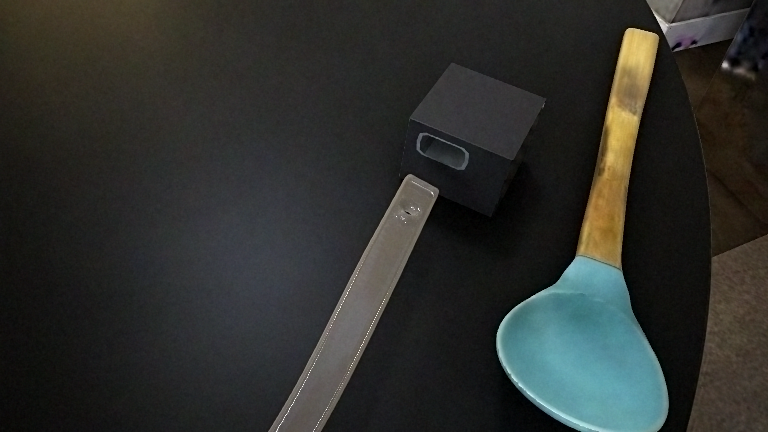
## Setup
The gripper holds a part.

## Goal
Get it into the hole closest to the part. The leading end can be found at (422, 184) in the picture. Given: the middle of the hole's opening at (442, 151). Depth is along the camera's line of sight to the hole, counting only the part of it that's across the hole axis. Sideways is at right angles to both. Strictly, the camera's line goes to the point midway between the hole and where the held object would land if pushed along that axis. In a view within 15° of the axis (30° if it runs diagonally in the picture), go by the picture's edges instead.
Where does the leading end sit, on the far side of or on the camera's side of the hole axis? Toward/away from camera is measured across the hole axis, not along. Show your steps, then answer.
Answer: Leading end at (422, 184), hole at (442, 151)
Gap along the axis ≈ 17.2 mm
Pushed straight in, it lands at (438, 160)
Its miss has a component of 9.3 px away from the camera
Scale that way ≈ 1.64 px/mm
Offset = 9.3 / 1.64 = 5.7 mm
So: Far side

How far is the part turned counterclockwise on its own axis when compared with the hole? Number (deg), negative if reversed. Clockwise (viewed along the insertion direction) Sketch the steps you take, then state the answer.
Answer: Across its leading end, its midline runs from (406, 175) to (438, 192)
Matched to the hole, that would run from (405, 177) to (440, 190)
So it's rolled about 12° clockwise
So: -12

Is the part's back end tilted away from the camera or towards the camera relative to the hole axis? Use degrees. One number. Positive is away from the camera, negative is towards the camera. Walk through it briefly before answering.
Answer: If it were straight, the part would be seen about 47° from end-on
It's seen about 41° from end-on
Its back end leans 47 - 41 = 6° towards the camera, so its leading end points away from the camera
So: -6

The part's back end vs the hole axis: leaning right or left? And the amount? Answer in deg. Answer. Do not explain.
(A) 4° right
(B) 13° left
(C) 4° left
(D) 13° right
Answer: A

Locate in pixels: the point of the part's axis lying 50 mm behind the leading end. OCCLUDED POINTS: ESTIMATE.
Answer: (381, 262)

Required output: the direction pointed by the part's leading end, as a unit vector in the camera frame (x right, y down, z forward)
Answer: [0.35, -0.62, 0.70]

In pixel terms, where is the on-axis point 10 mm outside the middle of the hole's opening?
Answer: (433, 165)

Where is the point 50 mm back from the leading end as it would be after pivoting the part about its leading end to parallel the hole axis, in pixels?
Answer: (368, 265)
